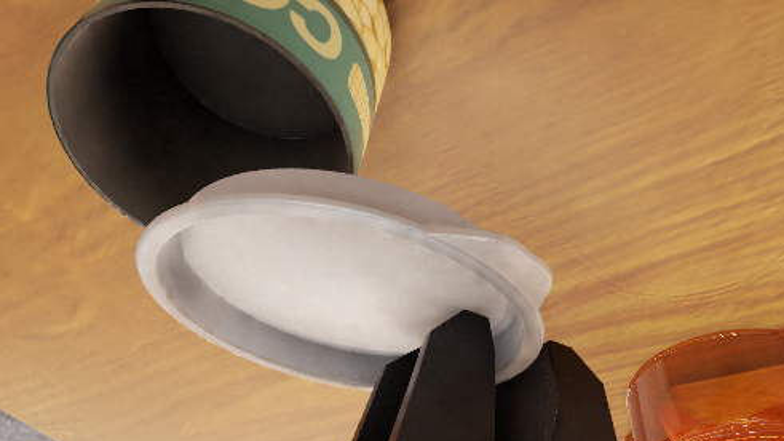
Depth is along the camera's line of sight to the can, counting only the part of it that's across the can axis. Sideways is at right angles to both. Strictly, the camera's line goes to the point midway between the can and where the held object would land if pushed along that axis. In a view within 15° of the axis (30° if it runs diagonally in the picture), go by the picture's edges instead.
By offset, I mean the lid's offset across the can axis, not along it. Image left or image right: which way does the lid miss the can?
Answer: Image right
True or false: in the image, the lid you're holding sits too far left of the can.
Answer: False
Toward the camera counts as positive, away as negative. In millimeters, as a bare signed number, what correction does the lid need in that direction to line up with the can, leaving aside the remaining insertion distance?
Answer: -17.8
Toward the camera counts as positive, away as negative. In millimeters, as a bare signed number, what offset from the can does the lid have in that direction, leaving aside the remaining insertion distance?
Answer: 17.8
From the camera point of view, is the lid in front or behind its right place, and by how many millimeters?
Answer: In front, 17.8 mm
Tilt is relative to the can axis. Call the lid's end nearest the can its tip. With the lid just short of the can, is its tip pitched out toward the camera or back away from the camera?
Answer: Out toward the camera
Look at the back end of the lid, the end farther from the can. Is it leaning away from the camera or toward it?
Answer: Away
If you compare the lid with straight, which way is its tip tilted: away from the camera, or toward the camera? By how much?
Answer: Toward the camera, 14 degrees
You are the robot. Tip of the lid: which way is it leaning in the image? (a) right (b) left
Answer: b
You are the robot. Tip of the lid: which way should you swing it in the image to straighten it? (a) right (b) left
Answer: a
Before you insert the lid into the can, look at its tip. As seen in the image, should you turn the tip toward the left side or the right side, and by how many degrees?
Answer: The right side, 3 degrees
